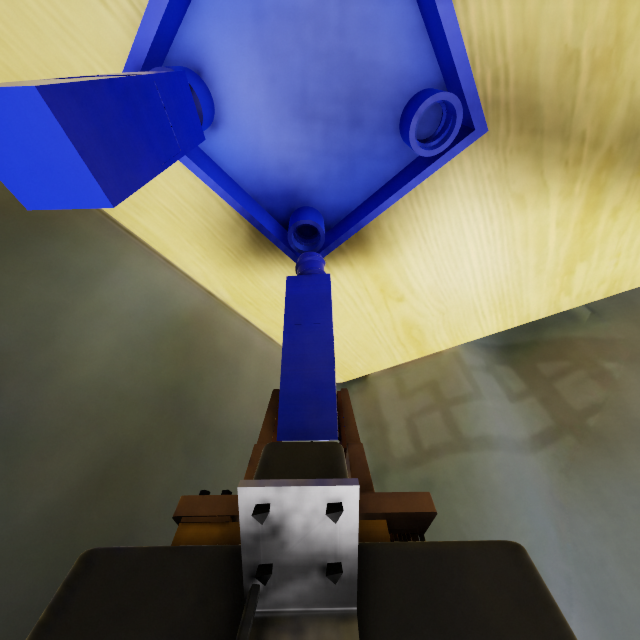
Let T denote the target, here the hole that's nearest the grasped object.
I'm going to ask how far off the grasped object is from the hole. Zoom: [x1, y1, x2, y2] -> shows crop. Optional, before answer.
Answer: [190, 140, 390, 340]
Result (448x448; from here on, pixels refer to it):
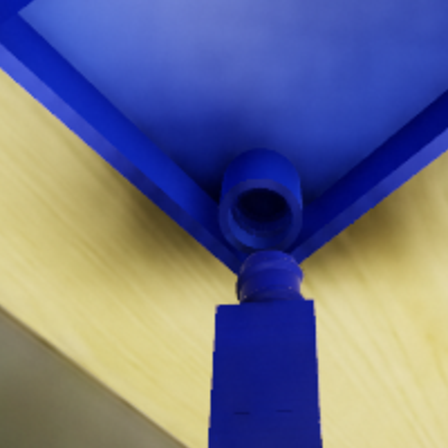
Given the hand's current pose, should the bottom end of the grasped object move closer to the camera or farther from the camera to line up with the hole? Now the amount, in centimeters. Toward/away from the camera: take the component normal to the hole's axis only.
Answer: Closer, 0.2 cm
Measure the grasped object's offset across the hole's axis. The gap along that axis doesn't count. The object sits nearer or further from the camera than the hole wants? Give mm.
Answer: Further, 2 mm.
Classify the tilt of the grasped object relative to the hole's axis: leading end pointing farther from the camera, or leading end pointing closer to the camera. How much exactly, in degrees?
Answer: Closer, 15.2°
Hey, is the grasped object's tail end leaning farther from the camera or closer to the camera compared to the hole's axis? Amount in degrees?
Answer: Farther, 15.2°
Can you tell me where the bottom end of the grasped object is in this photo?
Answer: (271, 270)
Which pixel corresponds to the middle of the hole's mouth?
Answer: (260, 219)
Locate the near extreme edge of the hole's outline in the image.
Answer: (260, 187)
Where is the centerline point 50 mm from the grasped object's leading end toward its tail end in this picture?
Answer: (270, 399)
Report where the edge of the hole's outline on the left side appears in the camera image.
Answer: (227, 218)
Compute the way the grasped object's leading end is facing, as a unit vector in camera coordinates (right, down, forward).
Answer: [-0.02, -0.89, 0.46]
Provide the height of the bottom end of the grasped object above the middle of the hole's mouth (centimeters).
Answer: 3.0 cm
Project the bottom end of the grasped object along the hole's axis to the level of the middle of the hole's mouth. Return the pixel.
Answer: (271, 225)
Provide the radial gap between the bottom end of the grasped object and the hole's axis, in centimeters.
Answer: 0.5 cm
